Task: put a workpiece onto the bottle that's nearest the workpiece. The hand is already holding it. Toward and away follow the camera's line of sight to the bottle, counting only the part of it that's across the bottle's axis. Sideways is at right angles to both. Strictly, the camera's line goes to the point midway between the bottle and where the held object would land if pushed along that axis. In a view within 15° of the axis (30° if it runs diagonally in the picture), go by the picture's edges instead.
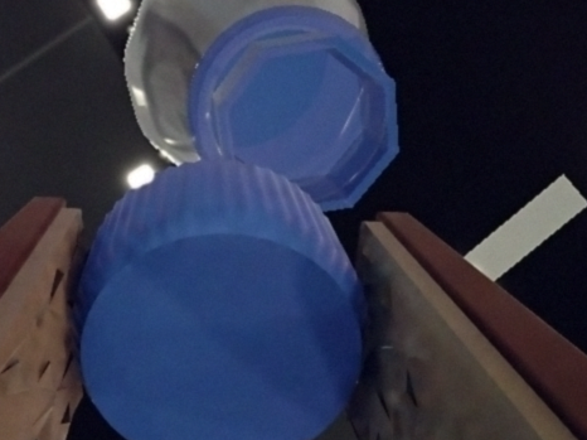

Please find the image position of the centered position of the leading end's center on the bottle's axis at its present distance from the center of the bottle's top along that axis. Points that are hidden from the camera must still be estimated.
(330, 151)
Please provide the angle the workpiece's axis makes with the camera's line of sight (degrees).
29.6
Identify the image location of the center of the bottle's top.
(309, 130)
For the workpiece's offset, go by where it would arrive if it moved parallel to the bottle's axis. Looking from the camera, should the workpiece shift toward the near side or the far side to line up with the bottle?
Near side
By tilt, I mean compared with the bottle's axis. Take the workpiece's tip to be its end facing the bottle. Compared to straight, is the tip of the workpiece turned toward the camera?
Yes
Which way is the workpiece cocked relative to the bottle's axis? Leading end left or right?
Right
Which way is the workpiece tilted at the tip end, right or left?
Right
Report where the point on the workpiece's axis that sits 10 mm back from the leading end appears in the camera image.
(218, 325)
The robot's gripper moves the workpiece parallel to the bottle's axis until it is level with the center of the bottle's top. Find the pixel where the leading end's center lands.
(210, 240)
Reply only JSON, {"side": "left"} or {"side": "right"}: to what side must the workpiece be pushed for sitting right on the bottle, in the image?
{"side": "right"}
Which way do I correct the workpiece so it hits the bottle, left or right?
right
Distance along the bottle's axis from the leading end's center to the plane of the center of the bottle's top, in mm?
12 mm
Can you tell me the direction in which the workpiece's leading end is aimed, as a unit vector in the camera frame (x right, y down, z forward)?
[0.01, -0.35, 0.94]
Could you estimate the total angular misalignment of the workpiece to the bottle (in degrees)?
4.3
